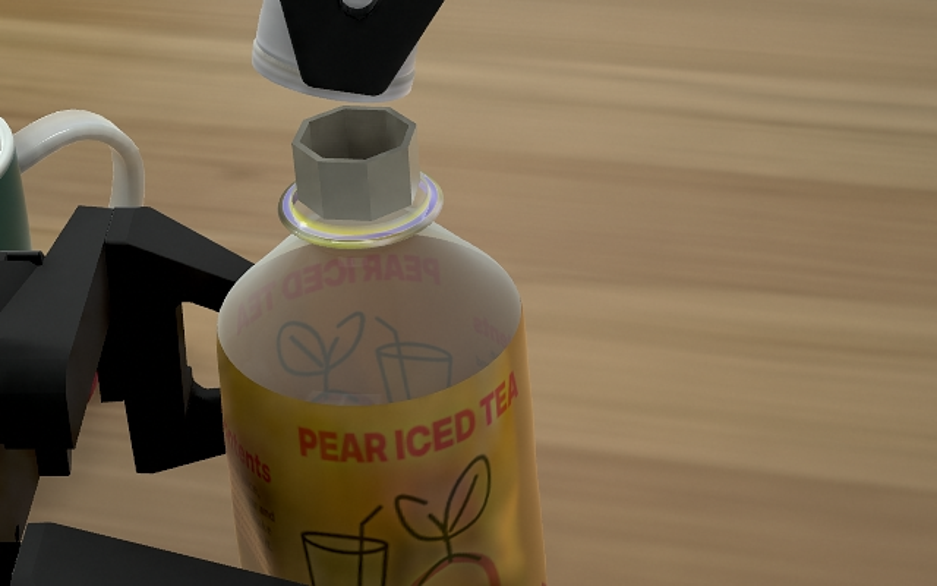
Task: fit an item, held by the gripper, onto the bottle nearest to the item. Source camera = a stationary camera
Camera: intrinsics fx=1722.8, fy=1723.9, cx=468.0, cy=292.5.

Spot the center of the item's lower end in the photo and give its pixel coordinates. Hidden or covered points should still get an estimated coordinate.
(332, 73)

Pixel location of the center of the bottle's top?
(354, 133)

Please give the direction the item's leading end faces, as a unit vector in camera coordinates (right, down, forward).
[-0.19, 0.89, 0.41]

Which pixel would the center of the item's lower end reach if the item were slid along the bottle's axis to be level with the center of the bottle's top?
(337, 135)

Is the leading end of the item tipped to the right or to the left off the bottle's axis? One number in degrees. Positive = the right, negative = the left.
-14

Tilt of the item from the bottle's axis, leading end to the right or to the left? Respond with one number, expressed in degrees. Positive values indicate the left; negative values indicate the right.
14

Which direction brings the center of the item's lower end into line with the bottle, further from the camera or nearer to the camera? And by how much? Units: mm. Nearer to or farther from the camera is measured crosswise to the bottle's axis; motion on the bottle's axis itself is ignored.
0.3 mm further

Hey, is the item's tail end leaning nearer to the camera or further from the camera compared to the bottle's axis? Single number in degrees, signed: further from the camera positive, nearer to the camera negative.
8

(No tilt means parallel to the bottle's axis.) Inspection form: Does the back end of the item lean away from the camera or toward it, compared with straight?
The back end leans 8° away from the camera.
